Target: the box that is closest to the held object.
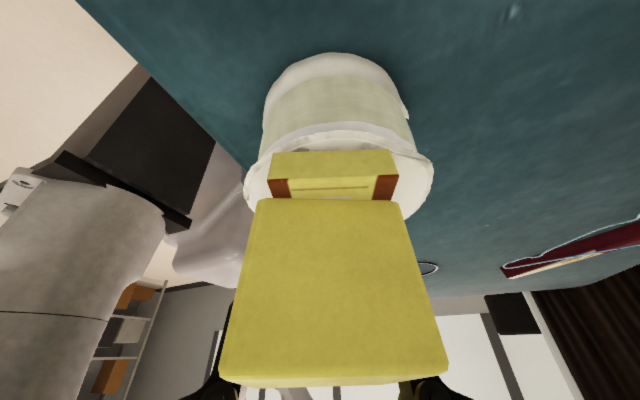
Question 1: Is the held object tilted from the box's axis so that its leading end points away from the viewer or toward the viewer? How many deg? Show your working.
If it were straight, the held object would be seen about 65° from end-on
It's seen about 58° from end-on
Its rear end leans 65 - 58 = 7° toward the viewer, so its leading end points away from the viewer
Answer: away, 7°
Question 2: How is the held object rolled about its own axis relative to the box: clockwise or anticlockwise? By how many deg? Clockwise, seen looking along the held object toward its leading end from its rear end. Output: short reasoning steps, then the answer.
Across its leading end, its midline runs from [267, 235] to [377, 237]
Matched to the box, that would run from [268, 238] to [379, 233]
So it's rolled about 7° clockwise
Answer: clockwise, 7°
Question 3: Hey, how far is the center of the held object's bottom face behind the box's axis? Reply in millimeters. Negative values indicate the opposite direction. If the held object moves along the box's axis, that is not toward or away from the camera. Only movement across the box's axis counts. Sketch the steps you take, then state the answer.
Leading end at [323, 236], box at [333, 236]
Gap along the axis ≈ 4.7 mm
Pushed straight on, it lands at [323, 229]
Its miss has a component of 7.3 px toward the viewer
Scale that way ≈ 0.68 px/mm
Offset = 7.3 / 0.68 = 10.7 mm
Answer: -10.7
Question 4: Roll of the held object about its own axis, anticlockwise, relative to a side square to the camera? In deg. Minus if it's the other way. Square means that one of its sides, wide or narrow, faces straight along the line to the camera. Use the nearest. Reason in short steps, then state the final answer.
Across its leading end, its midline runs from [267, 235] to [377, 237]
Square to the camera, that would run from [267, 238] to [378, 234]
So it's rolled about 6° clockwise
Answer: -6
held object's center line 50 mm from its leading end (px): [327, 326]
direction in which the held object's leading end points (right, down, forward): [-0.02, -0.75, 0.66]
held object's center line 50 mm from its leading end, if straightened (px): [325, 328]
